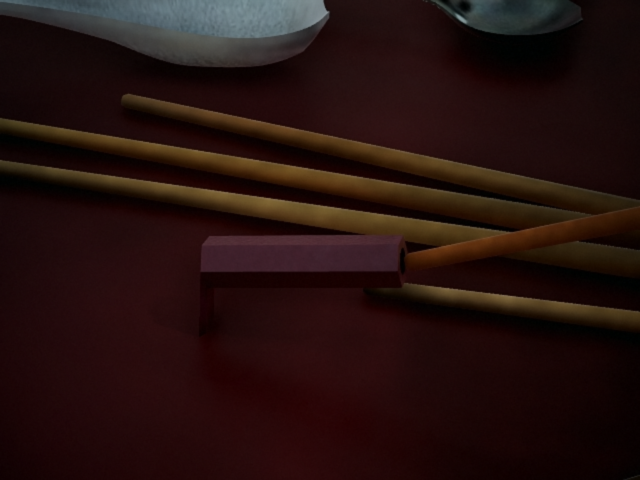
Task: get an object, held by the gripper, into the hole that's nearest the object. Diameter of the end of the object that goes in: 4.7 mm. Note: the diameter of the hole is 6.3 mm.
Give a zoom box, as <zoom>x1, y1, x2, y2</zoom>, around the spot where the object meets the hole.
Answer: <zoom>380, 210, 510, 340</zoom>
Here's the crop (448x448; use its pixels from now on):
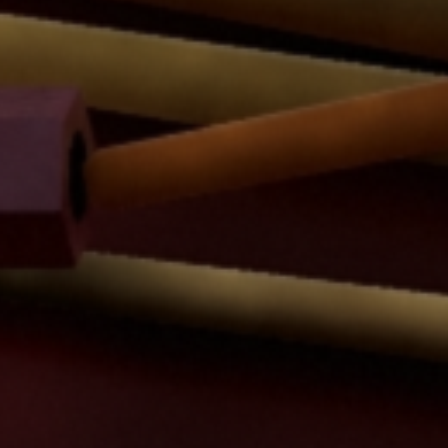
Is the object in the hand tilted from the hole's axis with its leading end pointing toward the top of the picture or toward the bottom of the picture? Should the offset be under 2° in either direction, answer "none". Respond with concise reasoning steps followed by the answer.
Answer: Leading end at (89, 183)
20 mm back along its center line: (374, 128)
If it were straight, that would be at (380, 182)
The difference has a component of 54.4 px toward the top of the picture
At about 14.87 px/mm, that's 54.4 / 14.87 = 3.7 mm
Its tail end leans asin(3.7 / 20) = 11° that way, so its leading end points toward the bottom of the picture
=> down
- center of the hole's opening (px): (78, 176)
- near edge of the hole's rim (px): (68, 176)
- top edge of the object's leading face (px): (83, 152)
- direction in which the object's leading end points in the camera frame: [-0.95, 0.19, 0.26]
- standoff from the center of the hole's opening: 0.7 mm
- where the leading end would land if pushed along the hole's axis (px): (79, 183)
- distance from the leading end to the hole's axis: 0.6 mm
